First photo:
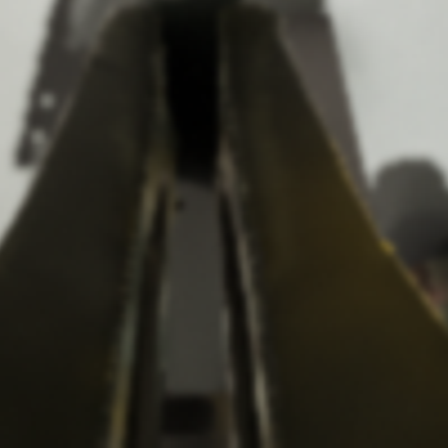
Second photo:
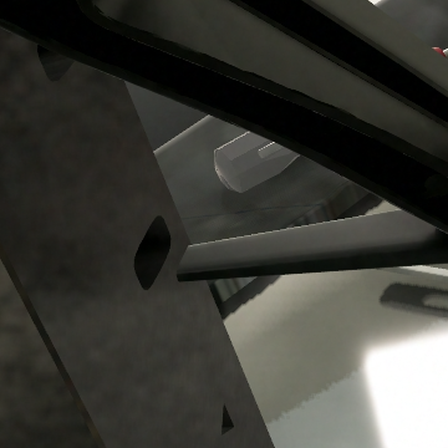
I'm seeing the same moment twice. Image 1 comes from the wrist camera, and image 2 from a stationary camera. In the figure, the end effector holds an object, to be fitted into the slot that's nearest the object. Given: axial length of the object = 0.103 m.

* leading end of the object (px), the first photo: (197, 386)
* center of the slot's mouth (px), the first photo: (161, 416)
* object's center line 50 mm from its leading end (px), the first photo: (188, 50)
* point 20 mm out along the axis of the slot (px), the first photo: (159, 312)
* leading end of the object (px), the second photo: (184, 263)
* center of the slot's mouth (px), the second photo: (153, 252)
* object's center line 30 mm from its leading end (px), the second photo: (406, 236)
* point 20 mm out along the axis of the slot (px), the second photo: (286, 234)
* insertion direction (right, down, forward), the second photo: [-0.85, 0.09, 0.52]
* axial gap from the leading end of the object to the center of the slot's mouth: 6.4 mm
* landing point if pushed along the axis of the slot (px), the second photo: (143, 268)
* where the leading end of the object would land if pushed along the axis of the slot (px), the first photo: (197, 417)
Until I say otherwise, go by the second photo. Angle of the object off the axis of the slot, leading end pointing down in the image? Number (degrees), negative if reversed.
0.1
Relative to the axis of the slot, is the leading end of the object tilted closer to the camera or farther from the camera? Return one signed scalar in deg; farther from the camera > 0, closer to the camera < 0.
-1.2
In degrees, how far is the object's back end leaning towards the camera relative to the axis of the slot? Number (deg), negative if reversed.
-1.2
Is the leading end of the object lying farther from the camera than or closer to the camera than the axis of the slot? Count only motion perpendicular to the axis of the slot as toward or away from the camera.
closer
